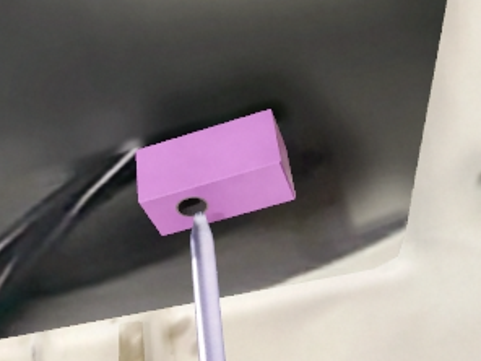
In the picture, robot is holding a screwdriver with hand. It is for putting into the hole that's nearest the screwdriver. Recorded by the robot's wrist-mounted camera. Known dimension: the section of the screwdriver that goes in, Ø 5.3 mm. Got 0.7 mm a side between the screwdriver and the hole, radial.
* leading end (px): x=199, y=214
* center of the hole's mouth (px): x=192, y=207
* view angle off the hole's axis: 52 degrees
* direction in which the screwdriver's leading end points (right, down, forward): [-0.07, -0.83, 0.55]
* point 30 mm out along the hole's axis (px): x=203, y=320
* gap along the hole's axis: 3.9 mm
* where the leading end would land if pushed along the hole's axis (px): x=198, y=200
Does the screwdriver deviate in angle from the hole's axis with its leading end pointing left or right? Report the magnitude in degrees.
1 degree right
